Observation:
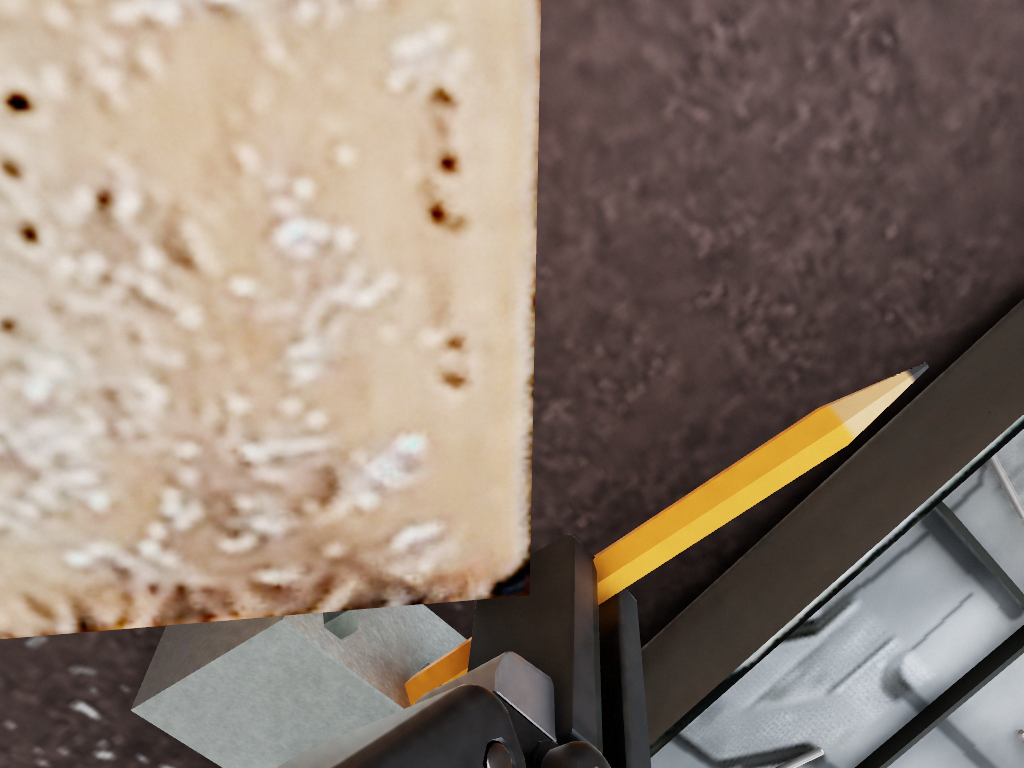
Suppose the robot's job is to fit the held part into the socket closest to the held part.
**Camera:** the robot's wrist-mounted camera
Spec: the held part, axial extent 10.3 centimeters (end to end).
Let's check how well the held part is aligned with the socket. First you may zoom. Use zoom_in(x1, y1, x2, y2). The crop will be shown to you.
zoom_in(340, 608, 500, 768)
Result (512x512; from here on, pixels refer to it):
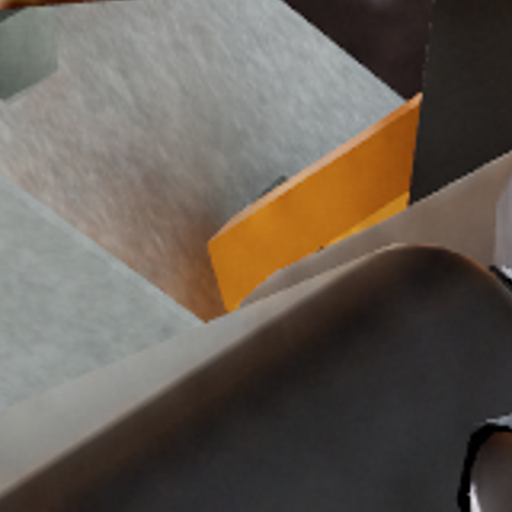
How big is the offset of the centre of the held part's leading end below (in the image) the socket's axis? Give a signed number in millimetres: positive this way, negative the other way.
0.6
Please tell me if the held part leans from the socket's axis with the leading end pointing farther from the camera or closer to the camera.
Closer
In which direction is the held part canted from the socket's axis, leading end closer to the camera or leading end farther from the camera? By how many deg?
Closer, 12°
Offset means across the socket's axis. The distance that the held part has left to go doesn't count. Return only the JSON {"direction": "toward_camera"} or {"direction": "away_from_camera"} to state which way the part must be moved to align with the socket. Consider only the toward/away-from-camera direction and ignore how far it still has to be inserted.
{"direction": "away_from_camera"}
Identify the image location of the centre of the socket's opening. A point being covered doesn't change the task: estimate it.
(294, 250)
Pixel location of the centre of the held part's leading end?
(252, 280)
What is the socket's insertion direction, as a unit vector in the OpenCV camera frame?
[-0.74, 0.50, 0.45]
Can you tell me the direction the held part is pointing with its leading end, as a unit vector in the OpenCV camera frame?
[-0.78, 0.58, 0.23]
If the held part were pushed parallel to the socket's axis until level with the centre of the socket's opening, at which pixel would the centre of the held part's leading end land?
(226, 292)
